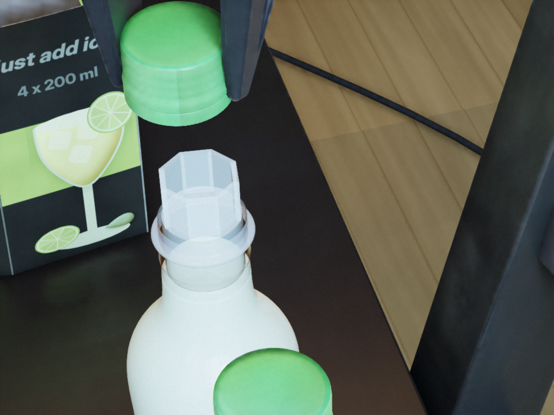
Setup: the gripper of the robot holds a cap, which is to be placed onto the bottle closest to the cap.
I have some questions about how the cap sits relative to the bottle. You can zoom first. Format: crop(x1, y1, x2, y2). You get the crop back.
crop(30, 0, 330, 300)
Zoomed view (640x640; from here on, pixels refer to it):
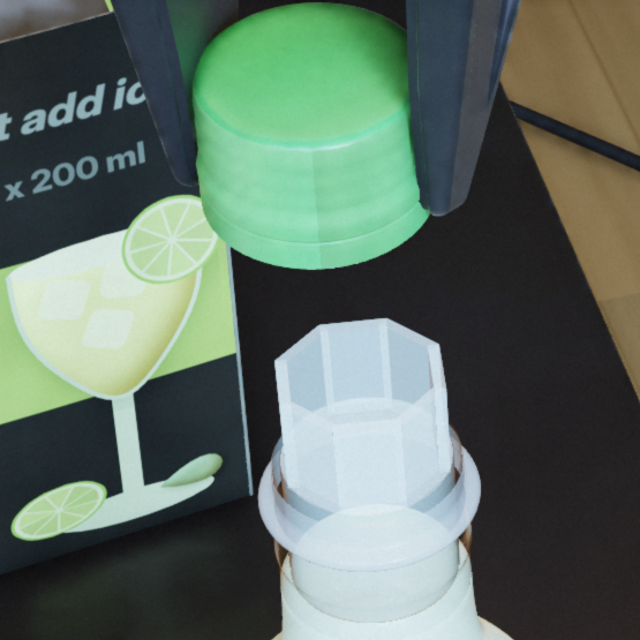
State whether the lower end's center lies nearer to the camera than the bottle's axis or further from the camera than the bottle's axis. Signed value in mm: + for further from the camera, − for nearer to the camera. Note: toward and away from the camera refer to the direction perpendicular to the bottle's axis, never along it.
-2.9
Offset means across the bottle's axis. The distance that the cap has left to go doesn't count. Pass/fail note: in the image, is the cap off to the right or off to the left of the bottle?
Off to the left
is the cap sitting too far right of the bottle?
no
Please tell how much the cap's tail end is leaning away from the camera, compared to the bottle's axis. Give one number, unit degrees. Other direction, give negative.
-3
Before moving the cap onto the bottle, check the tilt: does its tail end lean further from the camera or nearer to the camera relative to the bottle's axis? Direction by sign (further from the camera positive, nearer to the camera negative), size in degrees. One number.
-3
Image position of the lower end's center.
(319, 190)
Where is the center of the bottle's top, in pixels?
(359, 374)
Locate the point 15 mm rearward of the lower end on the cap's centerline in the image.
(310, 82)
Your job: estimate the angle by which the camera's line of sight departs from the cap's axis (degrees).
49°
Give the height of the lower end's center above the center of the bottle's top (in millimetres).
29.3 mm
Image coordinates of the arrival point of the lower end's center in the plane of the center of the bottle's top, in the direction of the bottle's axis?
(337, 393)
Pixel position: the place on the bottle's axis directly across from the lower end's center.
(342, 172)
